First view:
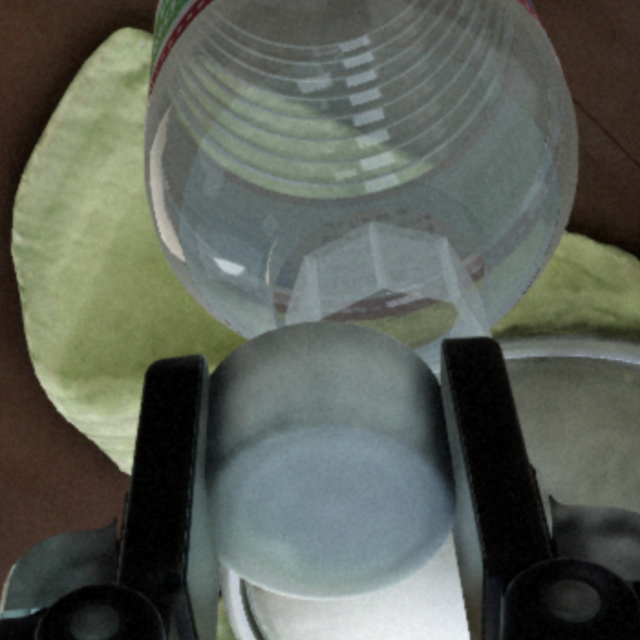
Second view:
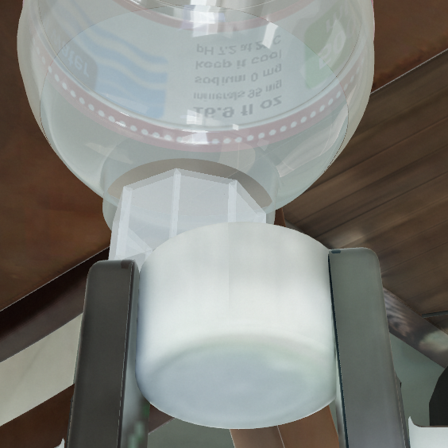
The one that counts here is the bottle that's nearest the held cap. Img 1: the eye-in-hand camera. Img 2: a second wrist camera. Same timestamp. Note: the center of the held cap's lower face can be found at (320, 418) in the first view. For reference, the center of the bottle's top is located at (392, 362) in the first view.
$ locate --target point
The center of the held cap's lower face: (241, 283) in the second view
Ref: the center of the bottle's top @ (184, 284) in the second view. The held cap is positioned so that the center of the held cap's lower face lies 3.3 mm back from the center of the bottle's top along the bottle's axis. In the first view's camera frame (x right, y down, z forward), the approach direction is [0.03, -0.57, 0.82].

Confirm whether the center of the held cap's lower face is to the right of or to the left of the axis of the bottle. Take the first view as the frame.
Left

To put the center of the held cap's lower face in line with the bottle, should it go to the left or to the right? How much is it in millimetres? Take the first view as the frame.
Right, 9 mm

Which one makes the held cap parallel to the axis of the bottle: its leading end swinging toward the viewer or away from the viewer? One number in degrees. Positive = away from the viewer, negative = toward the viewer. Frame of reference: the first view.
0.9

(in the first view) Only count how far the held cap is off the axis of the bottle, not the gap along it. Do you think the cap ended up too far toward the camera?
No

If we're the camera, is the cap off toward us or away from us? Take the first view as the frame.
away from us

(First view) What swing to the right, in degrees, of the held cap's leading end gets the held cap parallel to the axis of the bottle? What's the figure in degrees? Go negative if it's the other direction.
-1.7
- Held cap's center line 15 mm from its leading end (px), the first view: (325, 505)
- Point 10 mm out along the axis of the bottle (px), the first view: (401, 414)
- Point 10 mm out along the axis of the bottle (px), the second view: (180, 341)
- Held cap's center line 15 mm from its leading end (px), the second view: (242, 373)
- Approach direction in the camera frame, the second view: [-0.01, -0.80, 0.59]
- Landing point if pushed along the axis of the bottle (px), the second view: (241, 264)
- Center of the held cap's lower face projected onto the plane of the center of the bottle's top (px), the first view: (319, 401)
